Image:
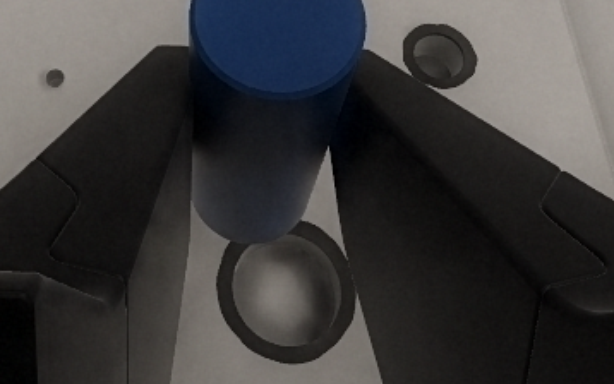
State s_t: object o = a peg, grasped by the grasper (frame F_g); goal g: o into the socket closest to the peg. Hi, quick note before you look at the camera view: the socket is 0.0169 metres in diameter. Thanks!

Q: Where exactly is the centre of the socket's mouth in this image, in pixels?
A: (286, 287)
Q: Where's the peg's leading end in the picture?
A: (249, 183)
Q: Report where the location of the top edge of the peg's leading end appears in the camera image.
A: (245, 126)
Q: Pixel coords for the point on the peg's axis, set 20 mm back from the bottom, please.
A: (257, 130)
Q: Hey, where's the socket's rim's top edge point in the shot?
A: (282, 232)
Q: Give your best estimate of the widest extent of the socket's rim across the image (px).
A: 116 px
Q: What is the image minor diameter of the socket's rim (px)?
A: 107 px
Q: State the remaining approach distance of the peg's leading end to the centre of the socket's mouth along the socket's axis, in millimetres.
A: Unclear from nearly end-on: probably 18 to 36 mm. A side view would help.
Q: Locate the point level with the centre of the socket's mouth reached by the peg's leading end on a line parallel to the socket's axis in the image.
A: (239, 241)
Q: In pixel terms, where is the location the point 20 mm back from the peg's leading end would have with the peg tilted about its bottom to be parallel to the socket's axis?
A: (257, 133)
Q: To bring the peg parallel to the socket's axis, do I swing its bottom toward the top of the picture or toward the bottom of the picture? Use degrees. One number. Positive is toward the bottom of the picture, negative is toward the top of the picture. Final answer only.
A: -1.0
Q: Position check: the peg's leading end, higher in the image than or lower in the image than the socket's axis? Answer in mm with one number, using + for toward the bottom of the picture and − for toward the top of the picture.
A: -7.2
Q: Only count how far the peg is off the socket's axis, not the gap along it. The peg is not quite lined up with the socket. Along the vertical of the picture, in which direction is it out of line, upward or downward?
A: Upward
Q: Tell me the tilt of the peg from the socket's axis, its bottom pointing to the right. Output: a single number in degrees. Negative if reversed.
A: -0.1
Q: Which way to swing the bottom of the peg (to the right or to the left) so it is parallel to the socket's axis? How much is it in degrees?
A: Right, 0.1°
